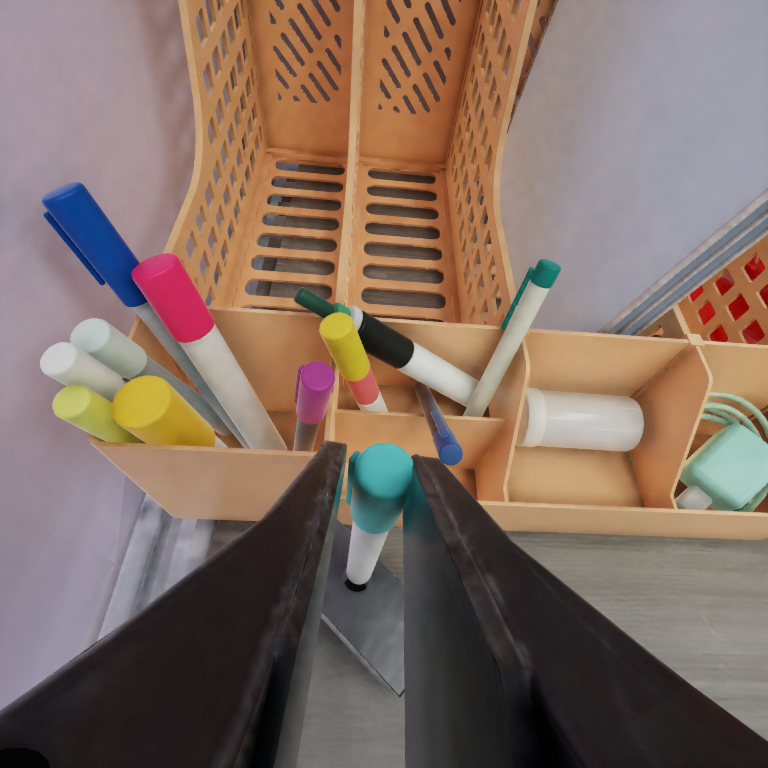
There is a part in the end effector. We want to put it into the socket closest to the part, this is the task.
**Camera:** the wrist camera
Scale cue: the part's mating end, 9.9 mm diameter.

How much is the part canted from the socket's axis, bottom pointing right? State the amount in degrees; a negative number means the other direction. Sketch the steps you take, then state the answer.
Bottom at (359, 571)
50 mm back along its center line: (367, 540)
If it were straight, that would be at (366, 542)
The difference has a component of 0.6 px right
At about 3.33 px/mm, that's 0.6 / 3.33 = 0.2 mm
Its back end leans asin(0.2 / 50) = 0° that way
Answer: 0

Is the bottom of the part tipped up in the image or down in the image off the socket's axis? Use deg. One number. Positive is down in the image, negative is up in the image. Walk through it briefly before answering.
Bottom at (359, 571)
50 mm back along its center line: (367, 540)
If it were straight, that would be at (366, 542)
The difference has a component of 1.8 px up in the image
At about 3.45 px/mm, that's 1.8 / 3.45 = 0.5 mm
Its back end leans asin(0.5 / 50) = 1° that way, so its bottom points down in the image
Answer: 1

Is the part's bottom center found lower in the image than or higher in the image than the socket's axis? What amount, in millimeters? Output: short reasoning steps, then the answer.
Bottom at (359, 571), socket at (357, 576)
Gap along the axis ≈ 1.3 mm
Pushed straight in, it lands at (358, 571)
Its miss has a component of 4.4 px up in the image
Scale that way ≈ 2.71 px/mm
Offset = 4.4 / 2.71 = 1.6 mm
Answer: Higher, 1.6 mm
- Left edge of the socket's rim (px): (343, 576)
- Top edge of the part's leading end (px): (359, 558)
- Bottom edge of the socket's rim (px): (357, 591)
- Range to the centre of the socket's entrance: 19.1 cm
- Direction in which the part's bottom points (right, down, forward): [-0.10, 0.54, 0.84]
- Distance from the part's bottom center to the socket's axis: 1.7 mm
